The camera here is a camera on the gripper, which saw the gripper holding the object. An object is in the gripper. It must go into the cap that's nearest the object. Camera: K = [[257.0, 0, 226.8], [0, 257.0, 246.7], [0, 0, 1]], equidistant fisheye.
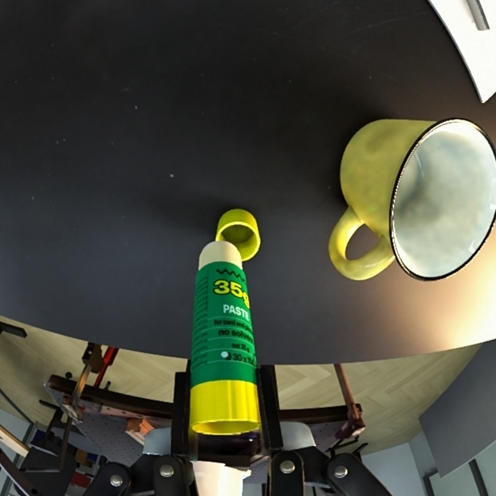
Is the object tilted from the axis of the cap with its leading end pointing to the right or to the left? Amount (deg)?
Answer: left, 4°

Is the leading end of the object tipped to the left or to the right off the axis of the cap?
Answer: left

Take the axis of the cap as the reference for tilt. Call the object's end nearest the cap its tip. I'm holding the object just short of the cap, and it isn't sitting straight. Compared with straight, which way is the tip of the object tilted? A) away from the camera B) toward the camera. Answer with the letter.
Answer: B

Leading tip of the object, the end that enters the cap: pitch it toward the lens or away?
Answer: Away

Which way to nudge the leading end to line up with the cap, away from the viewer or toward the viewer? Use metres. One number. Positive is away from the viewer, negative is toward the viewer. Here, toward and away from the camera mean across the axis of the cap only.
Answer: -0.006

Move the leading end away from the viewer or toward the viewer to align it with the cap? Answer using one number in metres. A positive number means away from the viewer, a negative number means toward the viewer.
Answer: -0.006
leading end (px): [219, 255]
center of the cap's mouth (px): [237, 242]
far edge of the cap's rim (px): [236, 259]
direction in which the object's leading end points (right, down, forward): [-0.04, -0.61, 0.79]
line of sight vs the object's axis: 39°
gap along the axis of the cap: 0.009 m
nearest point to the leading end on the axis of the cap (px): [237, 248]
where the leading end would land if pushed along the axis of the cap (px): [220, 248]
